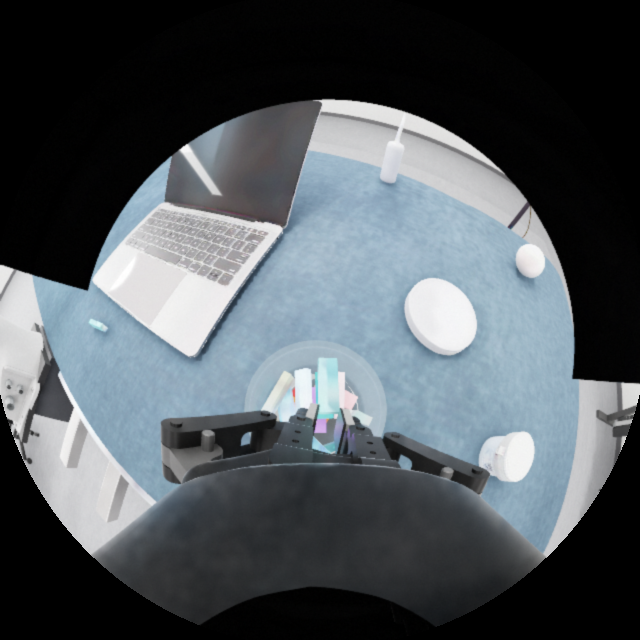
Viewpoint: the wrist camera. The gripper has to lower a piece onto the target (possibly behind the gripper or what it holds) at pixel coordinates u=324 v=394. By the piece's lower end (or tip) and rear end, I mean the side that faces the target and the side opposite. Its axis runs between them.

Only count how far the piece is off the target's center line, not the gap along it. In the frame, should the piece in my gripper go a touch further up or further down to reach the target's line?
down
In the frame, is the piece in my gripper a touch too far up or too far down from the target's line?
up
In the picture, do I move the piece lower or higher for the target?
Move it lower in the picture.
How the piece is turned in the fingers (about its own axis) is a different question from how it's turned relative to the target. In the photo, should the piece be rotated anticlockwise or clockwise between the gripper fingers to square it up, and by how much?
It should be rotated 11° clockwise between the fingers.
